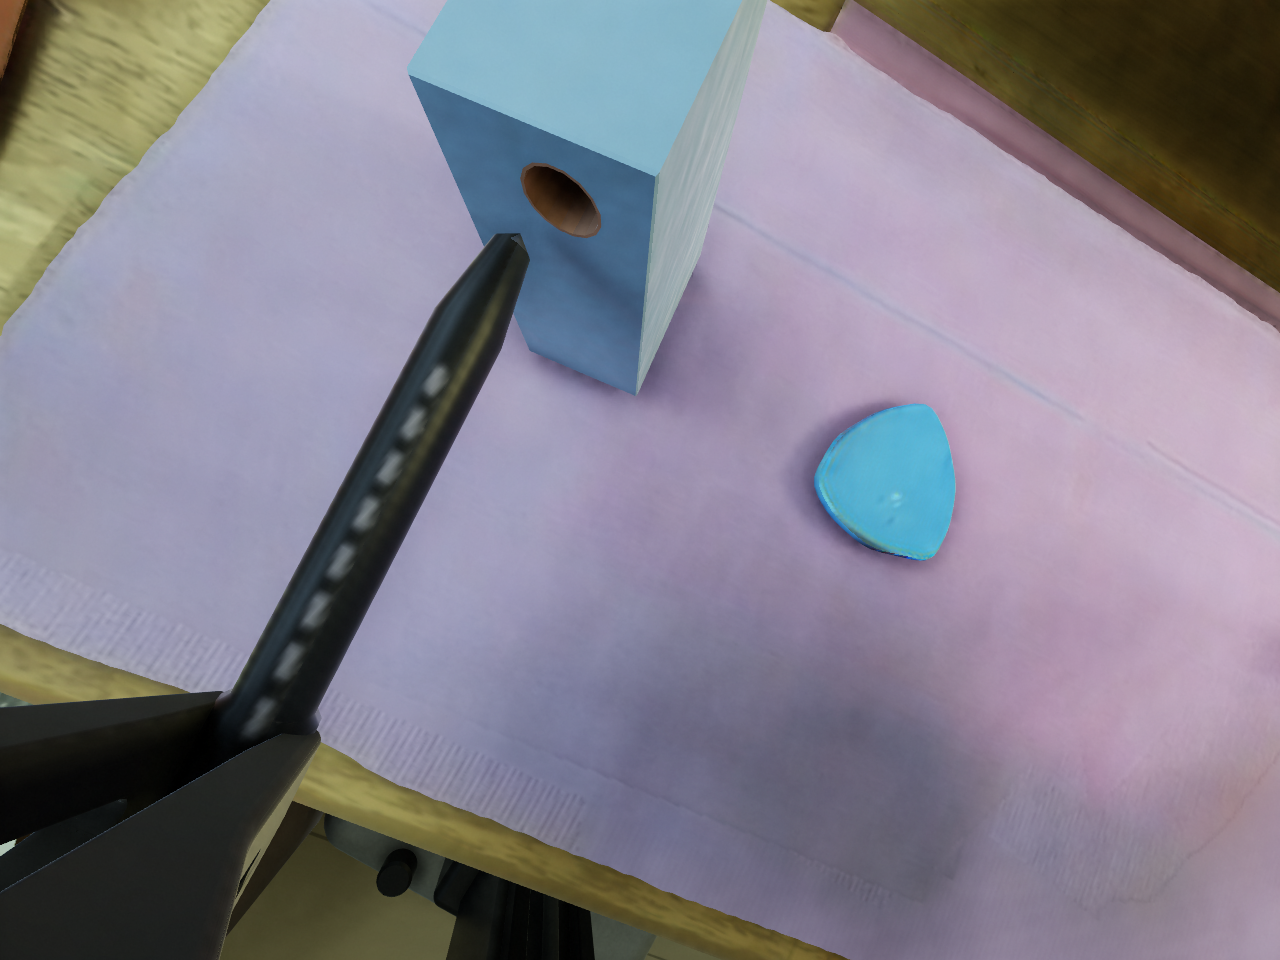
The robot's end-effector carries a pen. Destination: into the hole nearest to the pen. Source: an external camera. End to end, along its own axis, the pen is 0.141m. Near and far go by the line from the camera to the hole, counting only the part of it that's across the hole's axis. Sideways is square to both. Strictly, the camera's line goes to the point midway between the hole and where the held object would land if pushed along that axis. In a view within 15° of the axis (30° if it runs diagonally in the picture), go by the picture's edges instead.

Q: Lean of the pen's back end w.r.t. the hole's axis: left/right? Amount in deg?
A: left, 0.2°
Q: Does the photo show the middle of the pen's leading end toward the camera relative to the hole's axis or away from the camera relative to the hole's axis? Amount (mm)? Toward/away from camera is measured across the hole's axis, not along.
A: away, 7.5 mm
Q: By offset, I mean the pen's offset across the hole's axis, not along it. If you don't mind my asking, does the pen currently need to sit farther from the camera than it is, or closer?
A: closer
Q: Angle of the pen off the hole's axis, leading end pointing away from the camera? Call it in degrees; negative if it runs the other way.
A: -3.9
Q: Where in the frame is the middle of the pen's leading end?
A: (520, 233)
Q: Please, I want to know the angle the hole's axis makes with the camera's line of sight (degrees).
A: 58.9°
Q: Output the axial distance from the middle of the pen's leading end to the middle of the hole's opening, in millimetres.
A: 3.6 mm
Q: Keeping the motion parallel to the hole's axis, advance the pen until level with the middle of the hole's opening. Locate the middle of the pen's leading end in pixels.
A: (530, 213)
